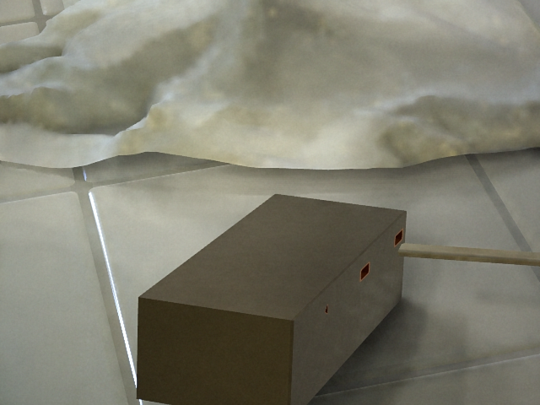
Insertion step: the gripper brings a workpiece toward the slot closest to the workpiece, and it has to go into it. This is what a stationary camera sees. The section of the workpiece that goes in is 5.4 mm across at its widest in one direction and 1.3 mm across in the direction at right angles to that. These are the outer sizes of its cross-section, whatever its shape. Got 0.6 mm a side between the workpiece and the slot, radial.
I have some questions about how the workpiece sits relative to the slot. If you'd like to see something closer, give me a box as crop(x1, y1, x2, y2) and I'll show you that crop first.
crop(330, 130, 540, 340)
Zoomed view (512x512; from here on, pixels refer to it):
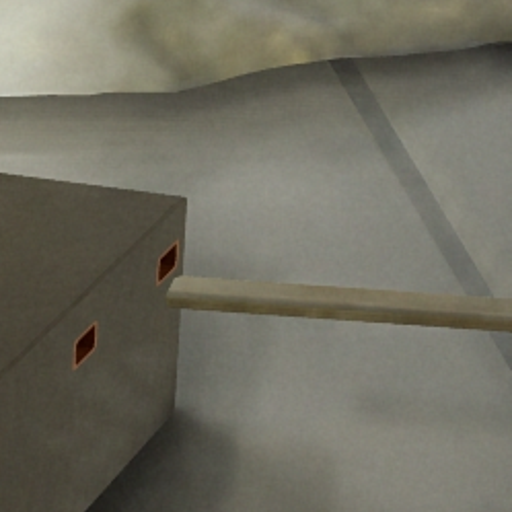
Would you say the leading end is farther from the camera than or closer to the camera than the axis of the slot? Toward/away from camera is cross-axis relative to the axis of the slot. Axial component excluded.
closer
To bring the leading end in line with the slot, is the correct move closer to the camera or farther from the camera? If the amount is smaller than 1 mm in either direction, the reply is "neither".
farther
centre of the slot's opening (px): (85, 345)
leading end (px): (170, 291)
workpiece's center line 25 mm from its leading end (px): (429, 308)
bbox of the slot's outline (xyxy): [74, 323, 95, 367]
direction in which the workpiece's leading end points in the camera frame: [-0.96, -0.06, 0.28]
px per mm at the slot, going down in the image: 10.2
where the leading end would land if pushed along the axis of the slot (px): (75, 278)
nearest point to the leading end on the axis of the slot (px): (179, 358)
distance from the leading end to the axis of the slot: 10 mm
